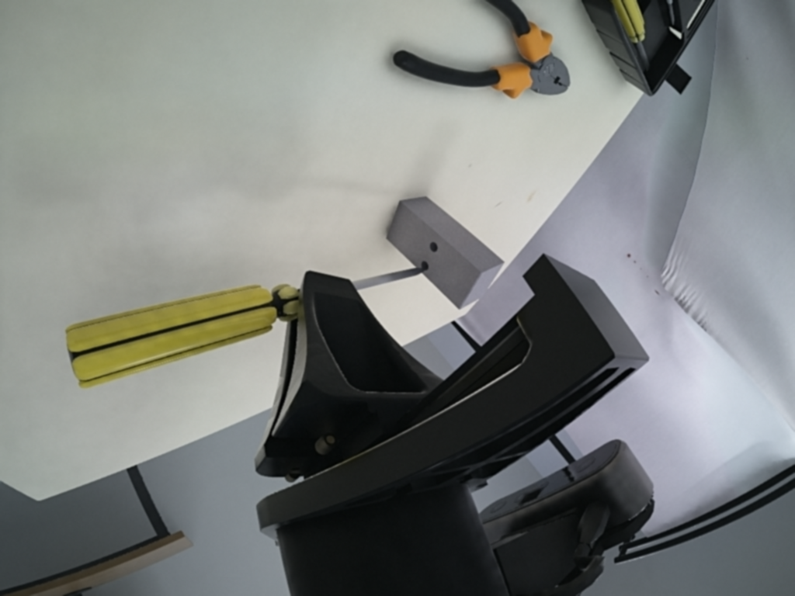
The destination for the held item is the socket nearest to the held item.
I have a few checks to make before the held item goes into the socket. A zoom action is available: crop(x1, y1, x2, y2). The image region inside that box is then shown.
crop(370, 240, 470, 340)
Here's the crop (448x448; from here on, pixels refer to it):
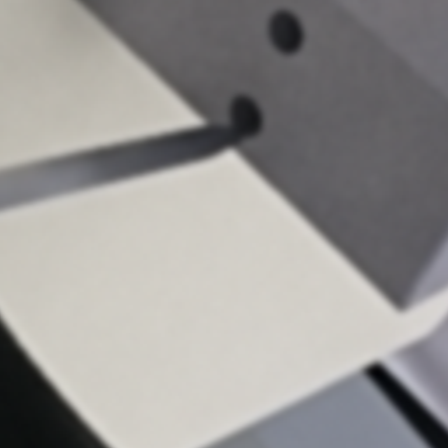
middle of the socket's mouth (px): (245, 116)
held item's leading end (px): (241, 134)
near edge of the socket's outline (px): (260, 110)
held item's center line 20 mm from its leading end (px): (152, 154)
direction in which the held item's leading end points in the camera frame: [0.59, -0.19, 0.78]
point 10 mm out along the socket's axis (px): (193, 135)
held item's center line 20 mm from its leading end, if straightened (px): (131, 175)
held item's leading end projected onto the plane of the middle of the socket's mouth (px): (249, 131)
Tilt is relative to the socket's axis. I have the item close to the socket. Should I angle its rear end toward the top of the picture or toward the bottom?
Bottom
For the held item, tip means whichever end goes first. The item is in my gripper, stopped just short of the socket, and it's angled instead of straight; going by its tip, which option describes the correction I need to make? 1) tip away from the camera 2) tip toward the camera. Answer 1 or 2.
2
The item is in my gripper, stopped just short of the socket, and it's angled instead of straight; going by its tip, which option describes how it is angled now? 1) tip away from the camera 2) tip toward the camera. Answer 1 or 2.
1
